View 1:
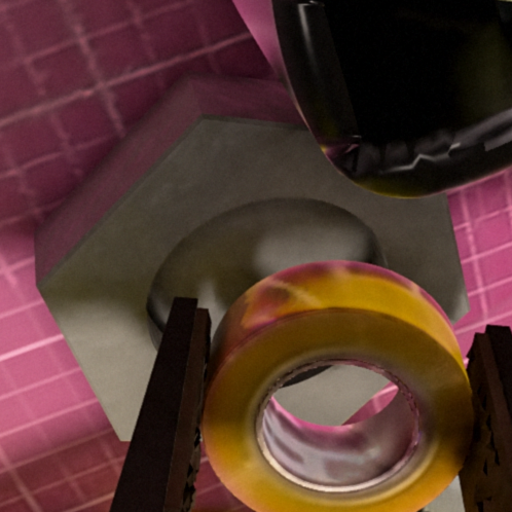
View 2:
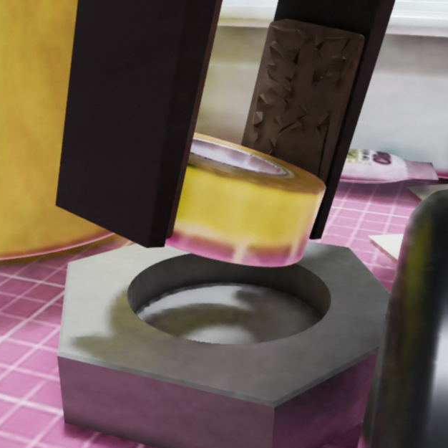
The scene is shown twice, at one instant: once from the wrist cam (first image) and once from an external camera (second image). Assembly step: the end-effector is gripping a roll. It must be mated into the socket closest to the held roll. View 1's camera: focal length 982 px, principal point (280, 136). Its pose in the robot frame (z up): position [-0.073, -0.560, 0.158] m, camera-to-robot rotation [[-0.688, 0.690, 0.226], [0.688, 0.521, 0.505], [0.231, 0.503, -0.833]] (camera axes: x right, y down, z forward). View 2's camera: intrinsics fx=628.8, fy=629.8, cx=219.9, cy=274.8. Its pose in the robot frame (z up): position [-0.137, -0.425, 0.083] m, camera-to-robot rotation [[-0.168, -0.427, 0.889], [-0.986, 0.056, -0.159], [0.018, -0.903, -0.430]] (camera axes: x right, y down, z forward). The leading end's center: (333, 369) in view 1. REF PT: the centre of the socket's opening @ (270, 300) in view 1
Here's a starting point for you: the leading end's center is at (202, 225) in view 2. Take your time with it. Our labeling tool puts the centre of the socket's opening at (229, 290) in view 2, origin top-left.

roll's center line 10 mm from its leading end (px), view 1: (336, 405)
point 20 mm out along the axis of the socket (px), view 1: (295, 374)
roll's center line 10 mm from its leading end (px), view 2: (215, 180)
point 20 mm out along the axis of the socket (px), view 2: (231, 209)
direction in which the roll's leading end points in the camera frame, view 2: [-0.28, 0.91, 0.31]
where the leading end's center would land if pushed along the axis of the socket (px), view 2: (201, 299)
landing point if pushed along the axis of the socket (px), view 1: (308, 303)
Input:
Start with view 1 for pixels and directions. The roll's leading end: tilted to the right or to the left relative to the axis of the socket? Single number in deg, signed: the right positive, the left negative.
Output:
11
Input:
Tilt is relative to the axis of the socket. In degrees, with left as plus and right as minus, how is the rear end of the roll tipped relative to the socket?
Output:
+11°
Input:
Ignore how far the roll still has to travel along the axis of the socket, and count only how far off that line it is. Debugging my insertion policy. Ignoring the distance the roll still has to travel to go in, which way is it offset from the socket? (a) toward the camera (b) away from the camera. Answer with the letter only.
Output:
b
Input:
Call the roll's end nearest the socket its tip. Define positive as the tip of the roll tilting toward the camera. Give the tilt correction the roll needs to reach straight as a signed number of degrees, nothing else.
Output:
12
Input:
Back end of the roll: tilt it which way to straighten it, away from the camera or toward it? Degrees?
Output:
Away from the camera, 12°
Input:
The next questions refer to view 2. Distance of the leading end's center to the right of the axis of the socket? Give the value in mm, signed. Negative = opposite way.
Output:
-6.2
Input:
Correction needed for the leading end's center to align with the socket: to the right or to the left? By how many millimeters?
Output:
6.2 mm right
